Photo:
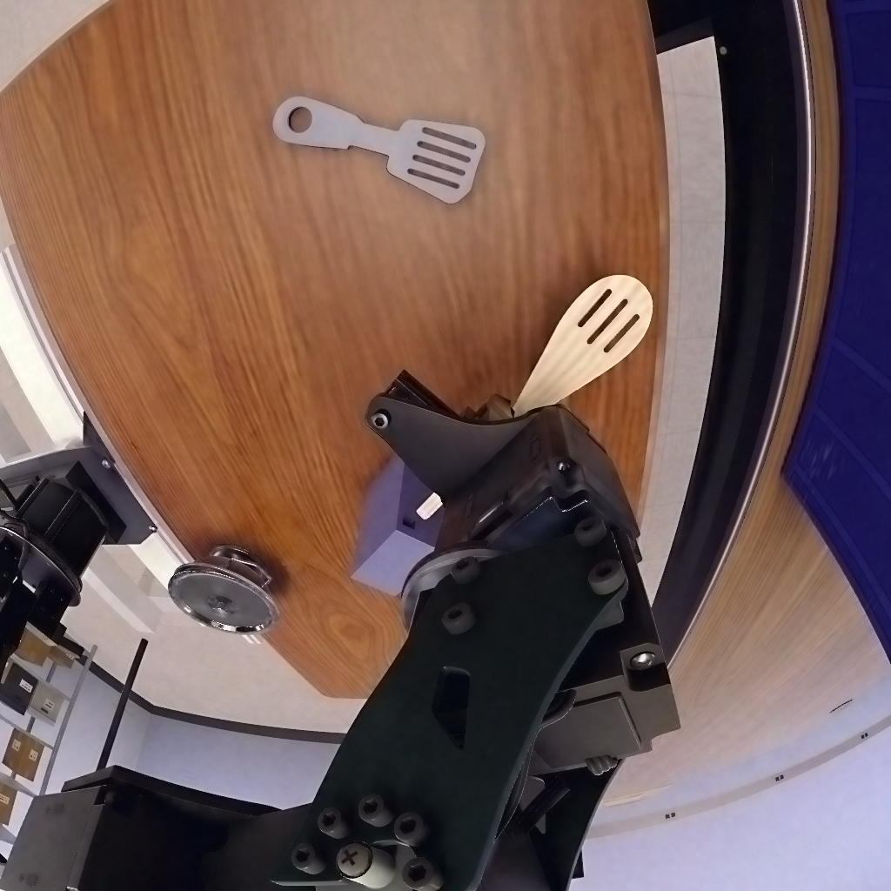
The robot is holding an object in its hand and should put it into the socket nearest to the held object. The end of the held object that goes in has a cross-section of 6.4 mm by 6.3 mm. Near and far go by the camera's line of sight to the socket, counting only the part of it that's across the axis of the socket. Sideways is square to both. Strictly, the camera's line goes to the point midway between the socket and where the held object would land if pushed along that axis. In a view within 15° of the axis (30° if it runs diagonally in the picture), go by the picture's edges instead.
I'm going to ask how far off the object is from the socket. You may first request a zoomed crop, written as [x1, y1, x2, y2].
[380, 460, 480, 560]
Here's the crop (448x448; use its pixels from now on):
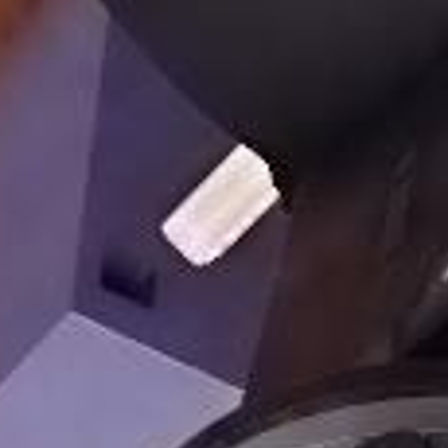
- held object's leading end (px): [189, 242]
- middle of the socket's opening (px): [129, 276]
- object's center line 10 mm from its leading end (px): [244, 185]
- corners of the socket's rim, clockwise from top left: [105, 240], [157, 265], [153, 312], [99, 286]
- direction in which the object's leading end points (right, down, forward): [-0.61, 0.68, 0.41]
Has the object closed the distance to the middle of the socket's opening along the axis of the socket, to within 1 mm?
no
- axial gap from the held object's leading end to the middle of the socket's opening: 9.7 mm
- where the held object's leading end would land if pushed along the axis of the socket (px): [142, 290]
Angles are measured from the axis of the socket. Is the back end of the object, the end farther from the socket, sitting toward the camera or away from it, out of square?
Away from it
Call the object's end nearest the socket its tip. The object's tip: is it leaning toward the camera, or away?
toward
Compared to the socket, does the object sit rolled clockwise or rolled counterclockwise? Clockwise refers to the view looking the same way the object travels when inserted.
clockwise
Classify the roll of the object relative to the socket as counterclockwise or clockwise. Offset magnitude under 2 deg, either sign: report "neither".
clockwise
